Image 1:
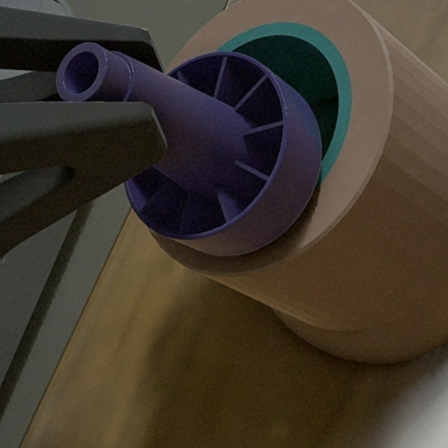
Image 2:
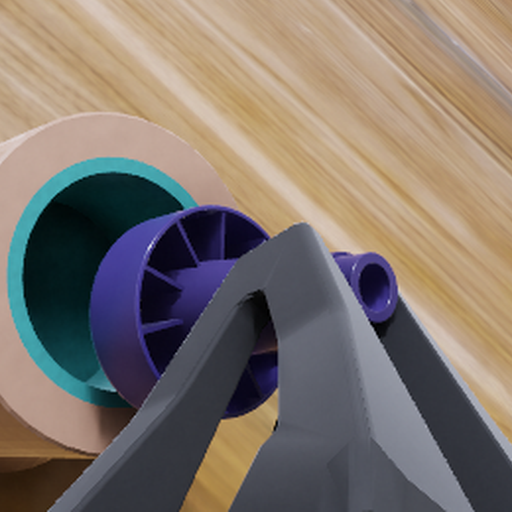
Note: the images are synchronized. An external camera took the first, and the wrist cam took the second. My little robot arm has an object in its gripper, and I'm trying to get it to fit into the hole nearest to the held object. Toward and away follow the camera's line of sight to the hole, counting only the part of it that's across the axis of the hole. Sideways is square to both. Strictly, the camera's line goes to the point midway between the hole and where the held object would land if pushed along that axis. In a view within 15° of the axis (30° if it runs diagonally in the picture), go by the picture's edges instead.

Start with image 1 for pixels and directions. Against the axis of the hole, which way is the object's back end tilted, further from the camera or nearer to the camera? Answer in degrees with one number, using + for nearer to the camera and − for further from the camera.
4
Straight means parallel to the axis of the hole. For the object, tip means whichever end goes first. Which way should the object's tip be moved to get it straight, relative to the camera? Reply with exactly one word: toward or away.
toward
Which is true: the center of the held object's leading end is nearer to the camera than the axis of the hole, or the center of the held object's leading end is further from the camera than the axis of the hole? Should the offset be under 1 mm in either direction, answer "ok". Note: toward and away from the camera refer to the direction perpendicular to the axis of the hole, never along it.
nearer
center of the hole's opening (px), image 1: (253, 126)
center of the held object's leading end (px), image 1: (245, 170)
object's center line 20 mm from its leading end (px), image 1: (186, 135)
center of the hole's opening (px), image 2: (123, 279)
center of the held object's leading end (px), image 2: (165, 318)
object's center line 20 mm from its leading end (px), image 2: (240, 307)
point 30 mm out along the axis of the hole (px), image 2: (225, 259)
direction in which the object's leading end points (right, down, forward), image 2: [-0.72, 0.19, 0.67]
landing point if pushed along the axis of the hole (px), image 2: (159, 319)
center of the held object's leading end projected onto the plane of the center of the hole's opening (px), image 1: (251, 173)
